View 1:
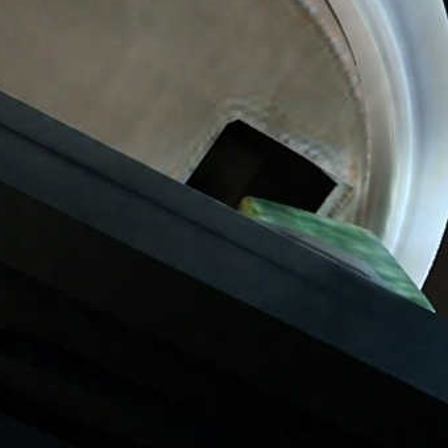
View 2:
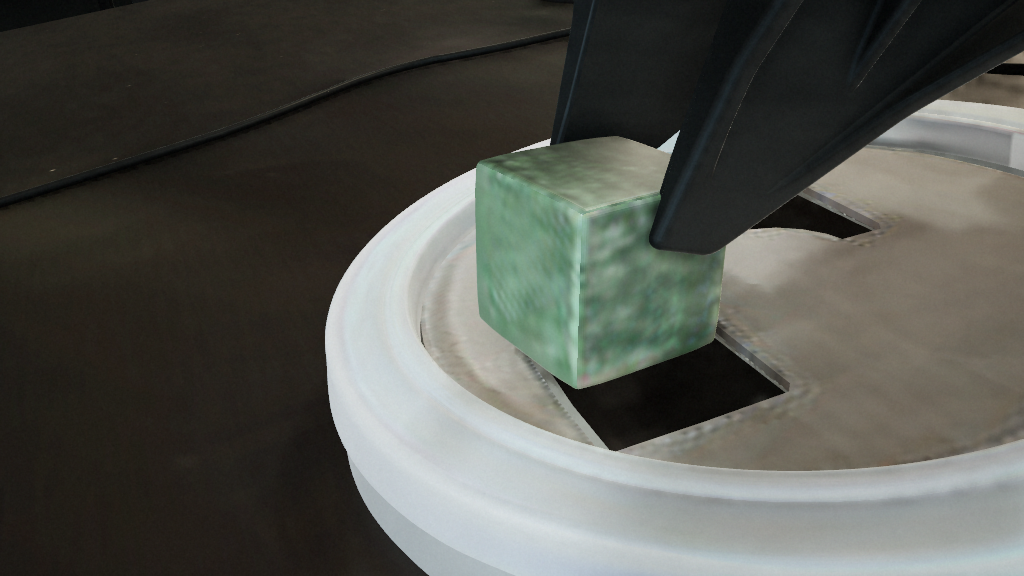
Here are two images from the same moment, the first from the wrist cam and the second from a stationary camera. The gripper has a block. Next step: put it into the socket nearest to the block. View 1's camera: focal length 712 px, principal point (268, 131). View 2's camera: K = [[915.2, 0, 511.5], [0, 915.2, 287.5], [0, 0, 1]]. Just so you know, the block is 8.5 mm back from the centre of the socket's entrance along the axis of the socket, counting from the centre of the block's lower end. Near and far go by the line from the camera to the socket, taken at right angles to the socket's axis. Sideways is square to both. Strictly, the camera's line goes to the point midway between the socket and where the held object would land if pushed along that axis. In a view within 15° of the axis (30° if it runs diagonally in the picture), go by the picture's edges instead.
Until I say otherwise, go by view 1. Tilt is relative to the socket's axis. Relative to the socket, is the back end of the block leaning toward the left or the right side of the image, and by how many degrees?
Toward the left side, 3 degrees

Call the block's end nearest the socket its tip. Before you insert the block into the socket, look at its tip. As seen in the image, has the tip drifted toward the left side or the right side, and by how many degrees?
The right side, 3 degrees

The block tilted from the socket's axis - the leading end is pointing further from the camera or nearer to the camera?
further

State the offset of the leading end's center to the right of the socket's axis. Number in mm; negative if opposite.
0.6

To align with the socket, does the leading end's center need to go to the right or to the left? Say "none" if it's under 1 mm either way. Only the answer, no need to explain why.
none

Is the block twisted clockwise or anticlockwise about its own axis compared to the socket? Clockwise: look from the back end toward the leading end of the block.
anticlockwise

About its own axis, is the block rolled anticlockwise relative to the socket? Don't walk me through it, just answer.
yes

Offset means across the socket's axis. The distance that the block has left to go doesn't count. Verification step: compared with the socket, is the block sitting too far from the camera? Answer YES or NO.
YES

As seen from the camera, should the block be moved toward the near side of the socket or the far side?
near
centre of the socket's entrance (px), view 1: (245, 225)
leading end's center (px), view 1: (280, 275)
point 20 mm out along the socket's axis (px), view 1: (283, 286)
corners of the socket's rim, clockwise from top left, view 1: (232, 114), (357, 185), (256, 317), (123, 267)
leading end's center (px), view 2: (593, 332)
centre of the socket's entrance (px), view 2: (648, 368)
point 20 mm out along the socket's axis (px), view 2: (638, 266)
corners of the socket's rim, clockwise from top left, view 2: (519, 351), (684, 298), (797, 388), (603, 459)
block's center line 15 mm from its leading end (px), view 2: (596, 251)
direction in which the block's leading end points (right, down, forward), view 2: [0.00, 0.90, 0.43]
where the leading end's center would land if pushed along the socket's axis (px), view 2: (599, 373)
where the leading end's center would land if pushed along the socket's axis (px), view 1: (265, 250)
